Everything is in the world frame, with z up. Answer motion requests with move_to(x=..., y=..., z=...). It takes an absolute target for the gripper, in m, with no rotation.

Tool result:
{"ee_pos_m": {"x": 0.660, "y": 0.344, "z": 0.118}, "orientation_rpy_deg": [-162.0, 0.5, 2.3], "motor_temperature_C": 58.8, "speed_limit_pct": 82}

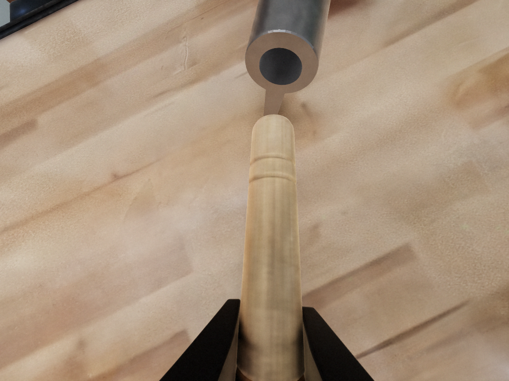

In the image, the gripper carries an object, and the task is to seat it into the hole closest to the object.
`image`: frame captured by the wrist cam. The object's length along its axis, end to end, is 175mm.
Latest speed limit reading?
82%
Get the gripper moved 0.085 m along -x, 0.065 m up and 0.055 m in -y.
move_to(x=0.575, y=0.289, z=0.183)
